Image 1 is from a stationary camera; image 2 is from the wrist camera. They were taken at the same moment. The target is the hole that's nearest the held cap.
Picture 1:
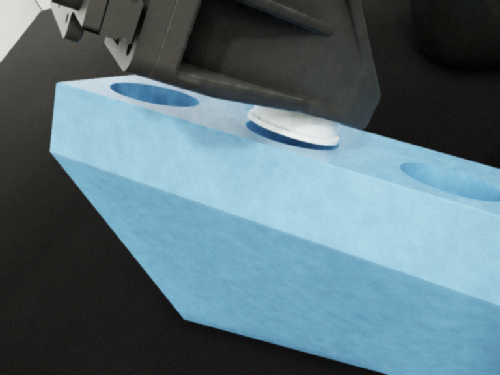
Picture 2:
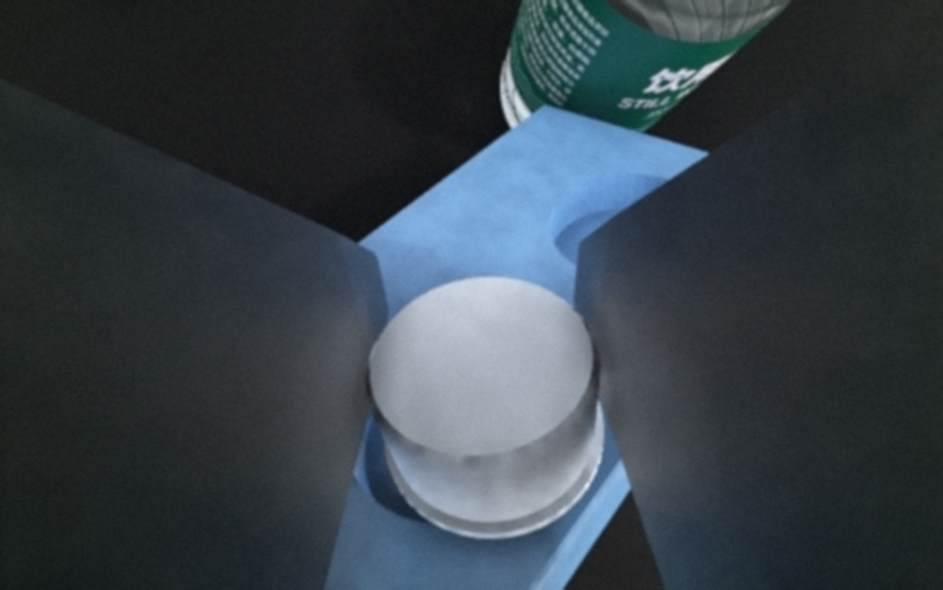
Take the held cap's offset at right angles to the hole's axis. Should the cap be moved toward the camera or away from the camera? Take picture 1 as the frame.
away from the camera
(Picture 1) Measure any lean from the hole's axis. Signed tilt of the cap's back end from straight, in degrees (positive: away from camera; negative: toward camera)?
+2°
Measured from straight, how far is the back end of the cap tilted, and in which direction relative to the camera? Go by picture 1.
2°, away from the camera
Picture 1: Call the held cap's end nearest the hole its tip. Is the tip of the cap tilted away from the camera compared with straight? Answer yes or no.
no
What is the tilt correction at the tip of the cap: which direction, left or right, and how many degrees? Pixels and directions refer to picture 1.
Right, 4°
